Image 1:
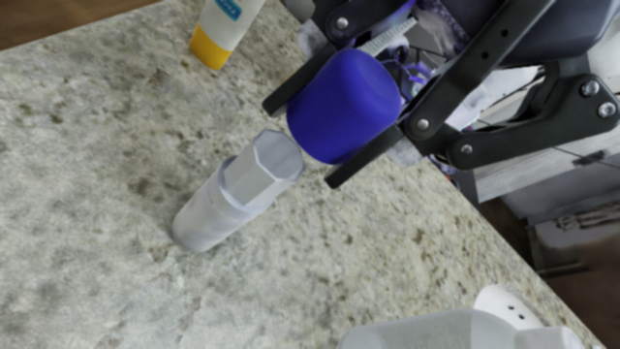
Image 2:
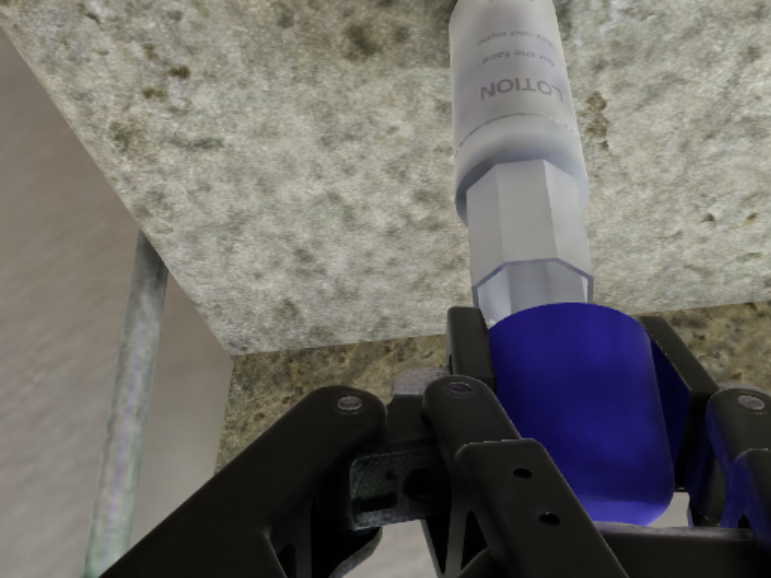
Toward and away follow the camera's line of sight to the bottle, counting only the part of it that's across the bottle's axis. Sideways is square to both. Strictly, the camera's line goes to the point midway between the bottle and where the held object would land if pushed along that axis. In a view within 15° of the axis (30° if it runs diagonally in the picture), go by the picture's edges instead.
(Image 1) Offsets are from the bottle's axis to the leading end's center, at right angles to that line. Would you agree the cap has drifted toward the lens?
No

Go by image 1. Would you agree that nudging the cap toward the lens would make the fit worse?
No

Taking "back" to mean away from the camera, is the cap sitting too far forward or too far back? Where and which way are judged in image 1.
too far back

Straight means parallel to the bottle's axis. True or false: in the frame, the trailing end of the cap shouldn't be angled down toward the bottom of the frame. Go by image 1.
False
